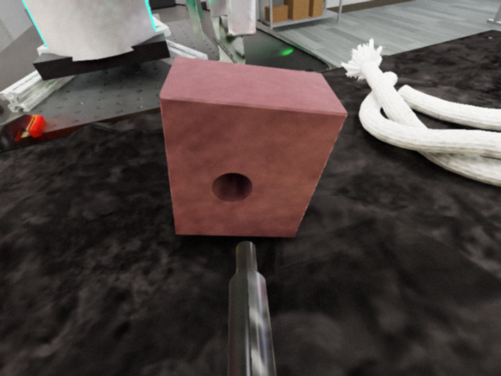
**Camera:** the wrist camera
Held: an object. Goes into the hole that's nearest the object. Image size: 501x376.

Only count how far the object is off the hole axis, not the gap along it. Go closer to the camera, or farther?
Closer.
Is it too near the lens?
No
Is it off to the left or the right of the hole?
right
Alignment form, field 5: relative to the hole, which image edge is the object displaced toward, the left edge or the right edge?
Right edge
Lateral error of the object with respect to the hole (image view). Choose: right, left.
Right
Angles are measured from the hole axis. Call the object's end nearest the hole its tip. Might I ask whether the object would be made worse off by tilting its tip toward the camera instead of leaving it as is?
No
